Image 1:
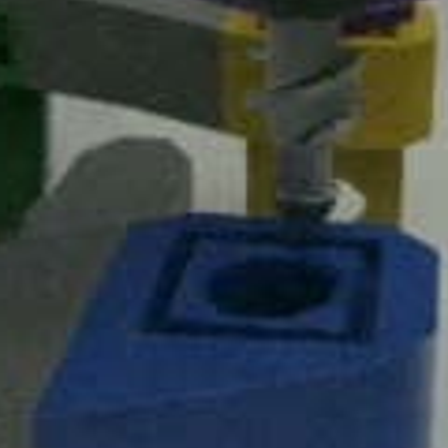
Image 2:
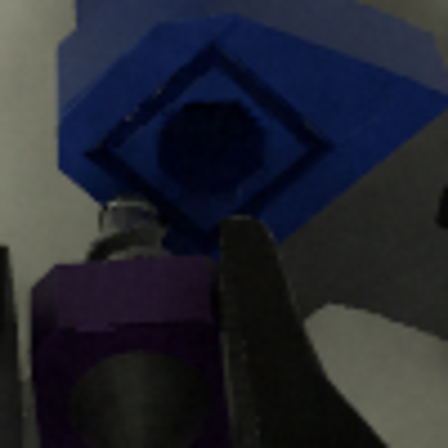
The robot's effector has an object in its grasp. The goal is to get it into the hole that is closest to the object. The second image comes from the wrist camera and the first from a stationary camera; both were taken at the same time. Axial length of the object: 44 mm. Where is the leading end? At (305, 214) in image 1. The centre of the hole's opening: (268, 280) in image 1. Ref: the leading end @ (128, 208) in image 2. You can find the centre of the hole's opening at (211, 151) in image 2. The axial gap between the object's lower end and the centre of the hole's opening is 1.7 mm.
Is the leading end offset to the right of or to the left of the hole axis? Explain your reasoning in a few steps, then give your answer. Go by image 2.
Leading end at (128, 208), hole at (211, 151)
Gap along the axis ≈ 1.7 mm
Pushed straight in, it lands at (127, 200)
Its miss has a component of 89.9 px to the left
Scale that way ≈ 8.83 px/mm
Offset = 89.9 / 8.83 = 10.2 mm
Answer: left
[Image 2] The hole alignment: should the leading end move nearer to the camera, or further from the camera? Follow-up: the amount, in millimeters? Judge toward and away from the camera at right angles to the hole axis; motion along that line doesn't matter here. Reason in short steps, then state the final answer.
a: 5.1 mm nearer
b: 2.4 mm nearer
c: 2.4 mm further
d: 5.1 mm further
Image 2: leading end at (128, 208), hole at (211, 151)
Image 1: leading end at (305, 214), hole at (268, 280)
Let g be the gap along the axis, d the offset away from image 2's camera, and s the offset to the right in image 2
s ≈ -10.2 mm
In image 2 it looks 4.8 mm out along the axis: 0.53 g + 0.85 d + 0.04 s = 4.8
In image 1 it looks 6.7 mm out along the axis: 0.88 g + 0.34 d - 0.34 s = 6.7
Solving: g = 1.7 mm, d = 5.1 mm
Answer: a
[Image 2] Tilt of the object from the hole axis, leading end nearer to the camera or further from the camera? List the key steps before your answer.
If it were straight, the object would be seen about 33° from end-on
It's seen about 35° from end-on
Its tail end leans 35 - 33 = 2° further from the camera, so its leading end points nearer to the camera
Answer: nearer
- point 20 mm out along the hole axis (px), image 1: (266, 78)
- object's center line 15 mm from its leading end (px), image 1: (303, 70)
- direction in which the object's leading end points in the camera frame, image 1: [-0.07, 0.90, 0.43]
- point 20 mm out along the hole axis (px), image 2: (228, 251)
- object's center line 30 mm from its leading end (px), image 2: (138, 379)
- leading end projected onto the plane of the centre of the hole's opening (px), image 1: (305, 229)
